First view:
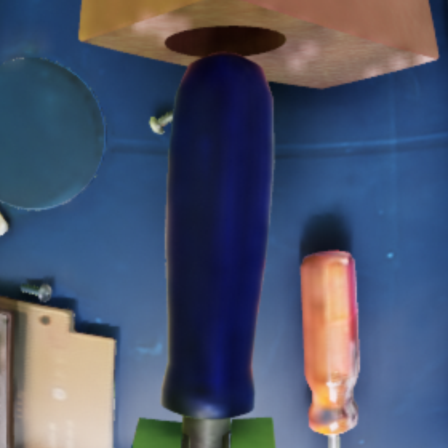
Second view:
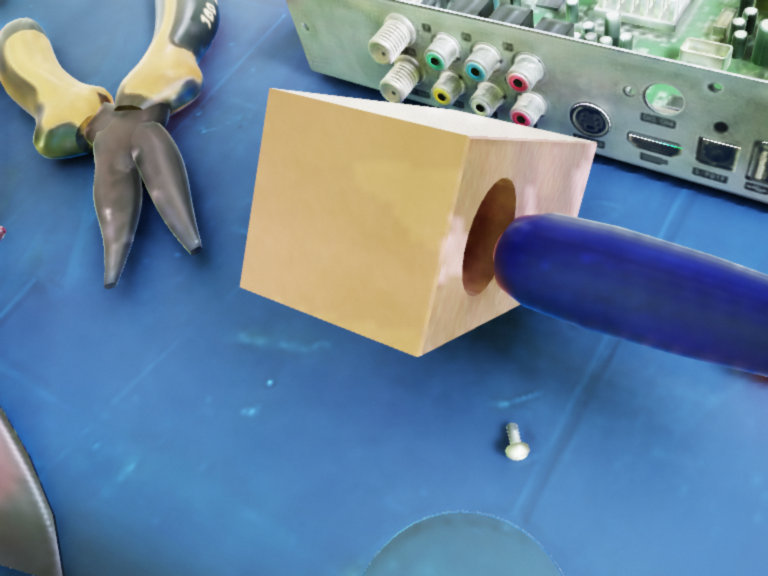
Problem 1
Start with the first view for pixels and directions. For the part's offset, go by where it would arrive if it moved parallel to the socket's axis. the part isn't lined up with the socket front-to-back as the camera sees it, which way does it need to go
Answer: forward, toward the camera

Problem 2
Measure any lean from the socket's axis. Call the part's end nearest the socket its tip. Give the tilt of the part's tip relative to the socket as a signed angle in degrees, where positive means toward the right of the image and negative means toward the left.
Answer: +4°

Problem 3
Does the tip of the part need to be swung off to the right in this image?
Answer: No.

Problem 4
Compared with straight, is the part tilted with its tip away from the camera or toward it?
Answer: It's tilted with its tip away from the camera.
